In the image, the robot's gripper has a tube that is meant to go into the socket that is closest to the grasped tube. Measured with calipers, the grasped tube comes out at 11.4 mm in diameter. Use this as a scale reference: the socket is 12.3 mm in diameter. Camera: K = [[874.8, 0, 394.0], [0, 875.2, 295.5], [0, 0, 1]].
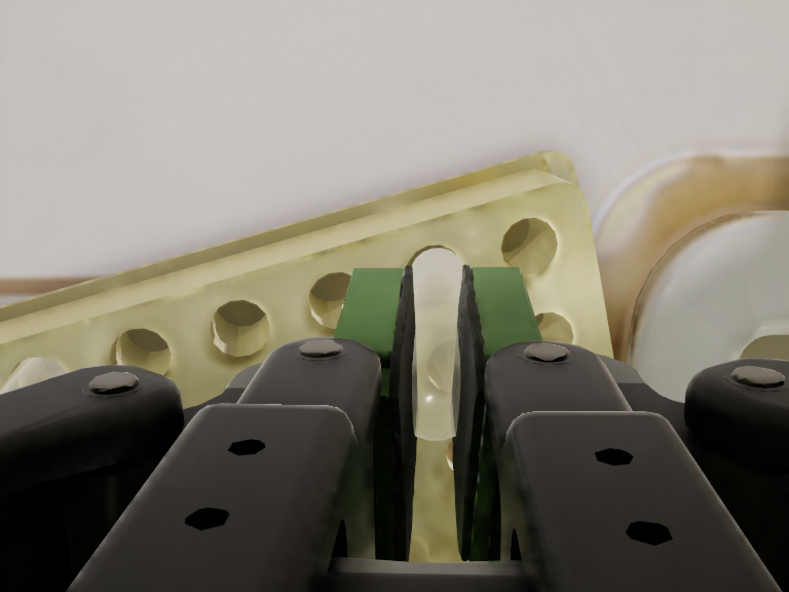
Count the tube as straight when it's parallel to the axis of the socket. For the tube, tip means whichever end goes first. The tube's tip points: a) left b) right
b

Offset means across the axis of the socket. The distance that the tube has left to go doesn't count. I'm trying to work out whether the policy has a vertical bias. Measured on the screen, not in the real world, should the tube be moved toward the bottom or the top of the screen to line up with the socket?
Bottom
